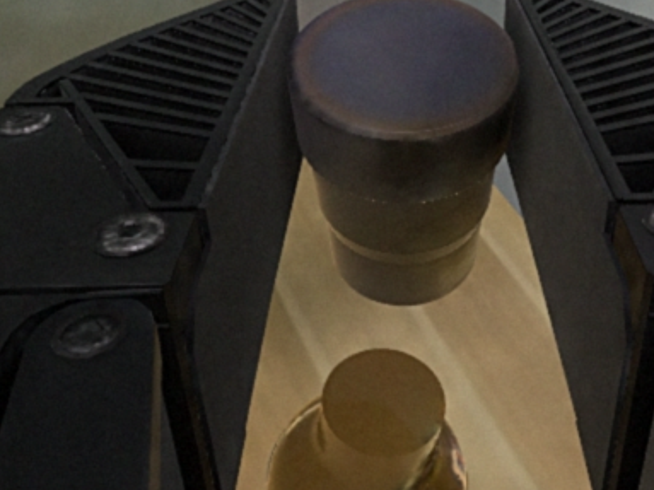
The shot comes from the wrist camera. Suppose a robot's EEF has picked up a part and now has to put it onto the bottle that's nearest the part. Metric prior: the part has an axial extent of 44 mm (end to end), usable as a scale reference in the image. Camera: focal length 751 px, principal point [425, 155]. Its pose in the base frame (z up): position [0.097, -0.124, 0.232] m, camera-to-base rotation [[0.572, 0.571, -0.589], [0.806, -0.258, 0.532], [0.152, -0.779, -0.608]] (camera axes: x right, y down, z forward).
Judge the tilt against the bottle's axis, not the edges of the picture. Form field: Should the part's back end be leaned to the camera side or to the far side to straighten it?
The back end should be leaned 10° to the far side.
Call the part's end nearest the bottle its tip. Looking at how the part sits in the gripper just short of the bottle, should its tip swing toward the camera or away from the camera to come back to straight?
Its tip should swing 10° toward the camera.
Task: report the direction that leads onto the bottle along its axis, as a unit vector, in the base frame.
[0.00, 0.00, -1.00]
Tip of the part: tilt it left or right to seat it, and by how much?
Left by 7°
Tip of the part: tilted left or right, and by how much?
Right by 7°
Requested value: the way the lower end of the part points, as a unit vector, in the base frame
[-0.04, 0.20, -0.98]
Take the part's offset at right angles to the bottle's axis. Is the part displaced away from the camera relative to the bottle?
Yes
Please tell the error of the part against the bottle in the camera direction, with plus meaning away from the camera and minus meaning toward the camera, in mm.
+10.1 mm
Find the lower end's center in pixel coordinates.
[404, 245]
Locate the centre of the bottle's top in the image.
[384, 399]
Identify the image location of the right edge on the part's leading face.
[476, 254]
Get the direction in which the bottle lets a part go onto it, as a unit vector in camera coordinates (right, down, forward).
[-0.15, 0.78, 0.61]
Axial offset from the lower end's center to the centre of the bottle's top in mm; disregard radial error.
33.3 mm
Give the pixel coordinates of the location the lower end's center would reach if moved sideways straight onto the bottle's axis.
[407, 287]
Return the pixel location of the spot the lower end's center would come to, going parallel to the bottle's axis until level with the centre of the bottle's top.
[382, 356]
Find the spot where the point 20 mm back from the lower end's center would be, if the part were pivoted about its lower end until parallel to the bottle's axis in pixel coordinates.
[420, 160]
